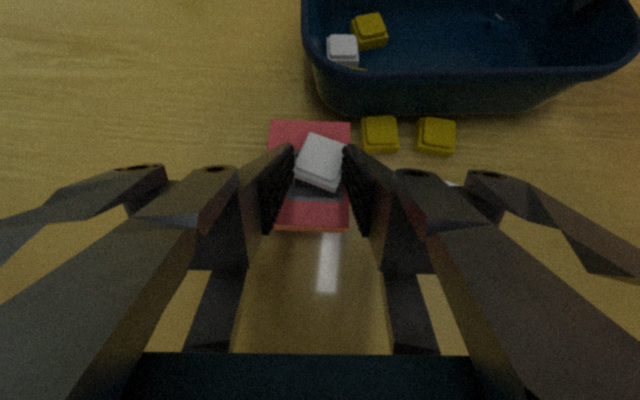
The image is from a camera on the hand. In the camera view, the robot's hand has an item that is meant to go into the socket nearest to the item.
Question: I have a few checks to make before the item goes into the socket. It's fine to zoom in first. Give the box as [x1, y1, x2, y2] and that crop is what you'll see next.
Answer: [270, 100, 380, 210]
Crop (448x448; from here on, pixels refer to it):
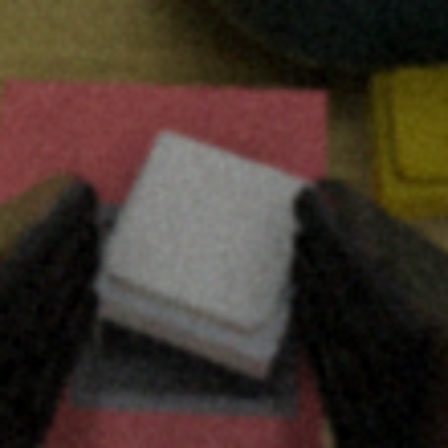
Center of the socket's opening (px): [189, 306]
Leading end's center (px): [211, 266]
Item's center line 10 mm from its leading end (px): [212, 239]
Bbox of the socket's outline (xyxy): [88, 218, 284, 399]
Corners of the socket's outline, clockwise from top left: [104, 218], [284, 226], [279, 399], [88, 390]
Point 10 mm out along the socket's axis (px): [187, 282]
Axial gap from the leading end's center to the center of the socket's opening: 4.6 mm
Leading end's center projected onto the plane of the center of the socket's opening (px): [211, 278]
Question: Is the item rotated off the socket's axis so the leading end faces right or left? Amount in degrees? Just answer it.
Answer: 1° left
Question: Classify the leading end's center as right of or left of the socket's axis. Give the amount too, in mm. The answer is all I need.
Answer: 4.1 mm right
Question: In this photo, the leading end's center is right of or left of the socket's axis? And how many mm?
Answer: 4.1 mm right
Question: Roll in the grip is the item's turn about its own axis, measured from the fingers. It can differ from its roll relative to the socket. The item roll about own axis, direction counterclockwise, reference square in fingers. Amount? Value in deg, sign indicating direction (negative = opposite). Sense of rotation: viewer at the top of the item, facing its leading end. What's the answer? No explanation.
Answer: -22
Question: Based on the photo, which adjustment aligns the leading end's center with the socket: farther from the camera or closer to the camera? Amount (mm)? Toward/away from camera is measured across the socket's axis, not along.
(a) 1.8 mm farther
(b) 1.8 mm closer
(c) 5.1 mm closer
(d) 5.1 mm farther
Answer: c
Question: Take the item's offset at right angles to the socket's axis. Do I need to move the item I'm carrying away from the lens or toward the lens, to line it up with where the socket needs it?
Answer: I need to move it toward the lens.
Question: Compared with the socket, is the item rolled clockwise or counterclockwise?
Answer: Clockwise
